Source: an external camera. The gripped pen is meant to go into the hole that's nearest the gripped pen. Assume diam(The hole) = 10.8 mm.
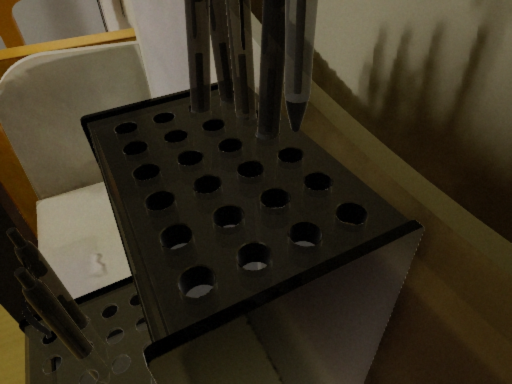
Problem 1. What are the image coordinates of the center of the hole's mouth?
(290, 154)

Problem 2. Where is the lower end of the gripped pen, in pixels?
(295, 130)

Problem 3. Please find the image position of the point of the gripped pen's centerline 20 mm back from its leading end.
(297, 85)

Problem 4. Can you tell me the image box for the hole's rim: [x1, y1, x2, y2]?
[277, 147, 303, 162]

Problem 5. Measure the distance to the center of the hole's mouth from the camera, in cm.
15.3 cm

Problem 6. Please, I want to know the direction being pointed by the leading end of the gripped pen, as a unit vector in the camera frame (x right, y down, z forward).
[0.03, 0.77, 0.64]

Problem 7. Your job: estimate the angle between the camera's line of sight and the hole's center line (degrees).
55

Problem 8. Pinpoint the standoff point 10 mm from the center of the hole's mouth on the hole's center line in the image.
(291, 134)

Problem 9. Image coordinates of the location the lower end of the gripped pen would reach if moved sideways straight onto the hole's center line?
(291, 138)

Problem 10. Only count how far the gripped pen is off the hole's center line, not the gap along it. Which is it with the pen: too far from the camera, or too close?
Too far from the camera, 6 mm.

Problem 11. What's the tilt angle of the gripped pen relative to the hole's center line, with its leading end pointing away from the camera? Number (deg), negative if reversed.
-1

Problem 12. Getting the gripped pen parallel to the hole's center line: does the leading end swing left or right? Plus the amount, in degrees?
0°

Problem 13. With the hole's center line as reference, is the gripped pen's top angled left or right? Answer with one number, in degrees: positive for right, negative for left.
0

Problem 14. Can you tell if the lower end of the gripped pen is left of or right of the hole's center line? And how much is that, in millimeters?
2 mm right
